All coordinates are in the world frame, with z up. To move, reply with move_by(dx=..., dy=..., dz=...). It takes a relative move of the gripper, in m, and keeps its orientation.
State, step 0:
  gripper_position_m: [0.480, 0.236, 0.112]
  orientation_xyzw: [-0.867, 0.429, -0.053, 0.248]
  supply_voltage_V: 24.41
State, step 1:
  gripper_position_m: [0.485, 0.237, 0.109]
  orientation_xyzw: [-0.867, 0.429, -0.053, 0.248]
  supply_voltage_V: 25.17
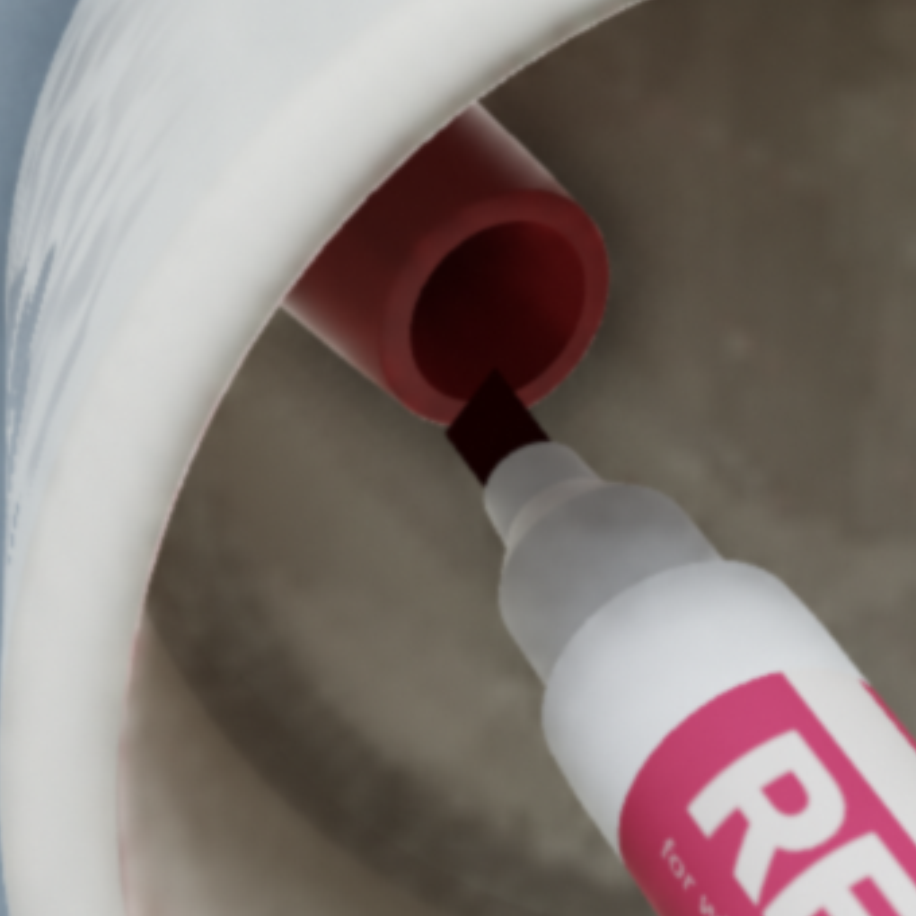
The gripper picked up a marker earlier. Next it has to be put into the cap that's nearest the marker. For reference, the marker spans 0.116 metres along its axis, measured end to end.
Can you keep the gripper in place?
move_by(dx=0.000, dy=0.000, dz=0.000)
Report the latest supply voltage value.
25.17 V
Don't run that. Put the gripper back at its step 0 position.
move_by(dx=-0.005, dy=-0.001, dz=0.003)
